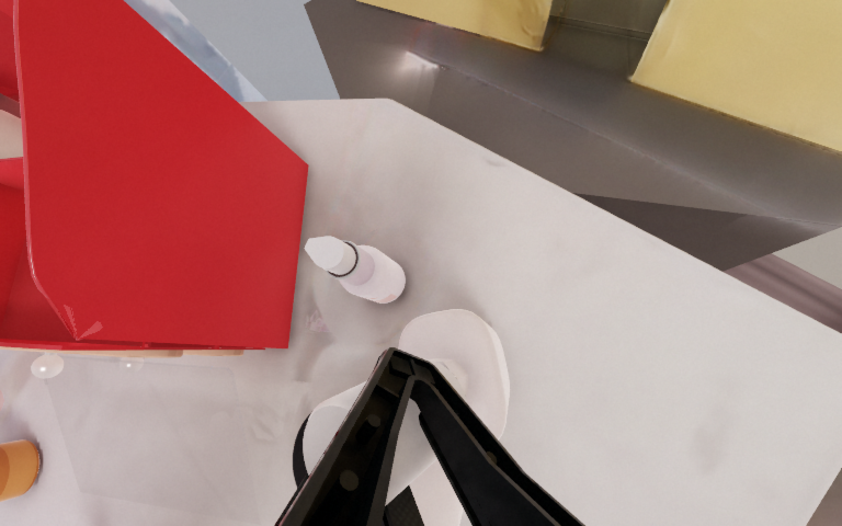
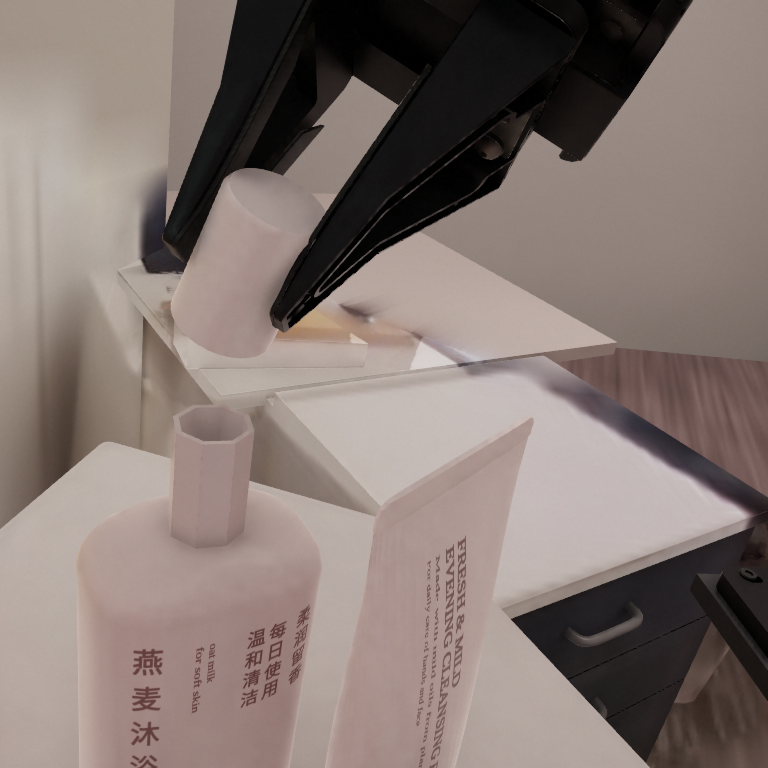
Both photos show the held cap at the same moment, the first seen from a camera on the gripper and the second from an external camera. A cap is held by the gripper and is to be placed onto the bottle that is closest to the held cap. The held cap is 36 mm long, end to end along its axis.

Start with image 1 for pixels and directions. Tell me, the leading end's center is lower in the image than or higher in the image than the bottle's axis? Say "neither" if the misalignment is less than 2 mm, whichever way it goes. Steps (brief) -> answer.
Leading end at (427, 403), bottle at (430, 388)
Gap along the axis ≈ 26.5 mm
Pushed straight on, it lands at (443, 393)
Its miss has a component of 4.2 px toward the bottom of the picture
Scale that way ≈ 2.93 px/mm
Offset = 4.2 / 2.93 = 1.4 mm
=> neither

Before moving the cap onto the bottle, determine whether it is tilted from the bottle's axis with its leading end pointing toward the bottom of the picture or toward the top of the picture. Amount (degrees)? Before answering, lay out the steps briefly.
Leading end at (427, 403)
10 mm back along its center line: (408, 415)
If it were straight, that would be at (419, 408)
The difference has a component of 8.3 px toward the bottom of the picture
At about 3.96 px/mm, that's 8.3 / 3.96 = 2.1 mm
Its rear end leans asin(2.1 / 10) = 12° that way, so its leading end points toward the top of the picture
=> 12° up
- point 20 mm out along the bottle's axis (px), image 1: (417, 395)
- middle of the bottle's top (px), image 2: (213, 423)
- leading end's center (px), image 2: (223, 320)
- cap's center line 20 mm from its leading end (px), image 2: (252, 257)
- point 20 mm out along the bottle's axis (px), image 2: (219, 352)
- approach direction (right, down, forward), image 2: [-0.16, 0.88, 0.44]
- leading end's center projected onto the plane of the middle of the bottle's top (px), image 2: (215, 414)

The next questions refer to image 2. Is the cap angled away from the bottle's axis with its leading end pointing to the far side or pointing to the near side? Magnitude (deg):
16° to the far side

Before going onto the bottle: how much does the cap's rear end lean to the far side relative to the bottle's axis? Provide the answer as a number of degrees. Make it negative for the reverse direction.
-16
